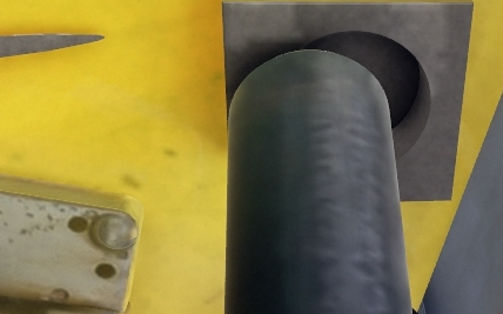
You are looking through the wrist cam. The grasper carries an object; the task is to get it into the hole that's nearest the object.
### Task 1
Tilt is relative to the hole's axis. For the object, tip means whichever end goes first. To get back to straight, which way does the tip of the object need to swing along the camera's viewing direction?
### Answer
Away from the camera

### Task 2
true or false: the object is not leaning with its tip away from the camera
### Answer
true

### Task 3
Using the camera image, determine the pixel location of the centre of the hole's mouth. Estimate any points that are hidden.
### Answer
(351, 106)

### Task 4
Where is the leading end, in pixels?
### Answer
(309, 115)

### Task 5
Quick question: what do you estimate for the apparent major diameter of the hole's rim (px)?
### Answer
161 px

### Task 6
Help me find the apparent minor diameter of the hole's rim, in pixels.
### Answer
143 px

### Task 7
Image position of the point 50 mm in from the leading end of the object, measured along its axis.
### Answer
(313, 187)

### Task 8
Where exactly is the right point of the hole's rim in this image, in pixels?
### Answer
(431, 96)

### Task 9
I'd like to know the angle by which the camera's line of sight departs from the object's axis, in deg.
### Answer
34°

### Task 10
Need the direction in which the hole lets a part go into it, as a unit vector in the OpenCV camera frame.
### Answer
[-0.08, -0.36, 0.93]

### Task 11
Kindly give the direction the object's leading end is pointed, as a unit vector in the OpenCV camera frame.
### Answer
[-0.08, -0.44, 0.90]

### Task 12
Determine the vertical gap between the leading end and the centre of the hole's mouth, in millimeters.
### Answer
5 mm

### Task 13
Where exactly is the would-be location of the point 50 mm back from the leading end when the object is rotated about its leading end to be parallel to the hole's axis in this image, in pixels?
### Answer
(313, 178)

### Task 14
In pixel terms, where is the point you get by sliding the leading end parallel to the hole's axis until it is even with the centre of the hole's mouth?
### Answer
(309, 110)

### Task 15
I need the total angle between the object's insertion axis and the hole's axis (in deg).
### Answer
5°
